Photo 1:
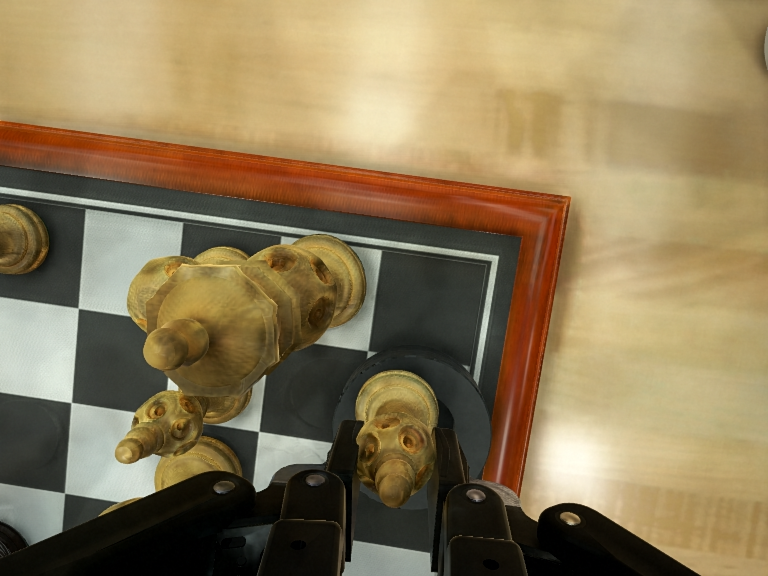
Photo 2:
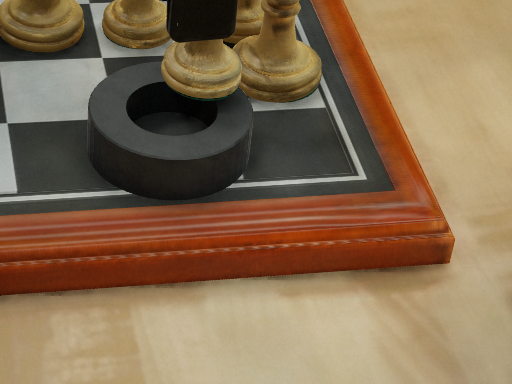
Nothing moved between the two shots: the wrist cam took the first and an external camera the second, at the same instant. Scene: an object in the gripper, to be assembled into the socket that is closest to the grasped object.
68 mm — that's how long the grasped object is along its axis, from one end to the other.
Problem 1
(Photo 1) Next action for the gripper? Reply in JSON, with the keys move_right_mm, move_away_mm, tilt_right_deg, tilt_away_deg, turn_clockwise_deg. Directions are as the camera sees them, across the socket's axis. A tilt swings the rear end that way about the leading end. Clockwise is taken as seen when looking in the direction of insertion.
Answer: {"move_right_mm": 5.6, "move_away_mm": 11.8, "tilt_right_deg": -1, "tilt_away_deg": 3, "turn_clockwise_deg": 0}
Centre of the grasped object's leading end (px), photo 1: x=396, y=409
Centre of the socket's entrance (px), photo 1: x=411, y=434
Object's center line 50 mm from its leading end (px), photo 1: x=394, y=465
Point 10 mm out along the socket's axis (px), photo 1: x=411, y=445
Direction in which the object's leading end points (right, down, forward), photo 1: [0.03, -0.05, 1.00]
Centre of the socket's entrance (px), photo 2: x=171, y=107
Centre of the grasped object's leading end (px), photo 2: x=200, y=76
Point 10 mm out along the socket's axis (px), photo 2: x=173, y=84
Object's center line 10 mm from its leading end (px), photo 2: x=204, y=53
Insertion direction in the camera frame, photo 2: [-0.10, 0.77, 0.63]
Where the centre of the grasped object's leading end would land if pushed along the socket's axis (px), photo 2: x=199, y=95
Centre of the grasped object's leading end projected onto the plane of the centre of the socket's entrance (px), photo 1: x=397, y=402
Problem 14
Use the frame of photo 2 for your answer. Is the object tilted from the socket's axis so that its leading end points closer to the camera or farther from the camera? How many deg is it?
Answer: 0°
